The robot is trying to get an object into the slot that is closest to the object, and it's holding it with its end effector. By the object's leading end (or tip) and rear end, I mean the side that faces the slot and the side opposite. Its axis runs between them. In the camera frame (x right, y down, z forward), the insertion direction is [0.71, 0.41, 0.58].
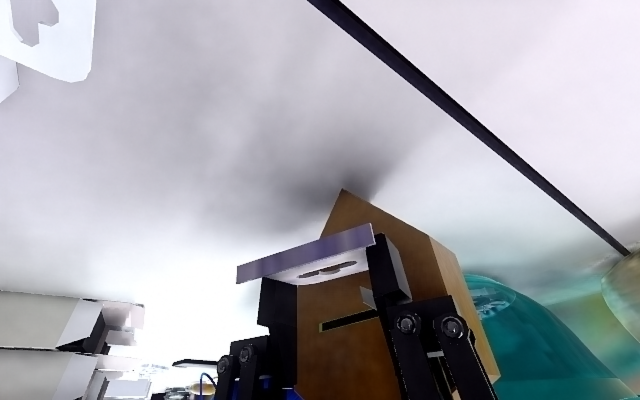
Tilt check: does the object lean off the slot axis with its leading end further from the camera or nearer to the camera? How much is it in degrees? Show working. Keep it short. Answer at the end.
If it were straight, the object would be seen about 44° from end-on
It's seen about 28° from end-on
Its rear end leans 44 - 28 = 16° nearer to the camera, so its leading end points further from the camera
Answer: further, 16 deg
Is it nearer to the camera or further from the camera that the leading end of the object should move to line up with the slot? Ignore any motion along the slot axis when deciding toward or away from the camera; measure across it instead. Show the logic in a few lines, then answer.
Leading end at (341, 275), slot at (356, 318)
Gap along the axis ≈ 17.9 mm
Pushed straight in, it lands at (367, 285)
Its miss has a component of 3.2 px nearer to the camera
Scale that way ≈ 1.78 px/mm
Offset = 3.2 / 1.78 = 1.8 mm
Answer: further
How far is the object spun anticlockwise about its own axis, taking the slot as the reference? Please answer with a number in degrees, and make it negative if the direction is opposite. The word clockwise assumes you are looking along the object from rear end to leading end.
-1
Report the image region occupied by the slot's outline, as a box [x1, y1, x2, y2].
[322, 302, 397, 331]
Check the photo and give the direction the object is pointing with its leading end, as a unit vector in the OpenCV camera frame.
[0.49, 0.40, 0.77]
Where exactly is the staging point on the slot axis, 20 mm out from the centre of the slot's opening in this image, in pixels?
(324, 310)
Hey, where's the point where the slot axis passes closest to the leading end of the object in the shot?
(328, 311)
